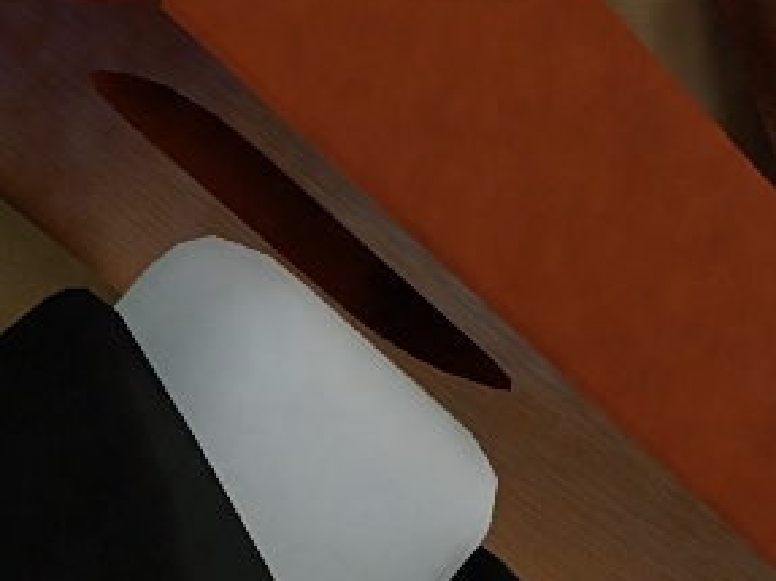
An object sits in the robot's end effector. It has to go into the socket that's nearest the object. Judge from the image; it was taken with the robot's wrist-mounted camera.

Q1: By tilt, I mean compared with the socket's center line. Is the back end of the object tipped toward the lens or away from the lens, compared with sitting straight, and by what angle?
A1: Away from the lens, 9°

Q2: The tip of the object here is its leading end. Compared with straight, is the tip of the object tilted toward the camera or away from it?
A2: The tip is tilted 9° toward the camera.

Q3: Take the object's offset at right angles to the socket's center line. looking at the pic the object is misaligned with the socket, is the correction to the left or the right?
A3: to the left

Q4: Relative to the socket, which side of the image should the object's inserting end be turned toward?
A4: Left

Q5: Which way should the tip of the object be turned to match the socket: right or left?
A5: Left

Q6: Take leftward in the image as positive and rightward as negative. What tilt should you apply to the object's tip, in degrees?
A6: 6°
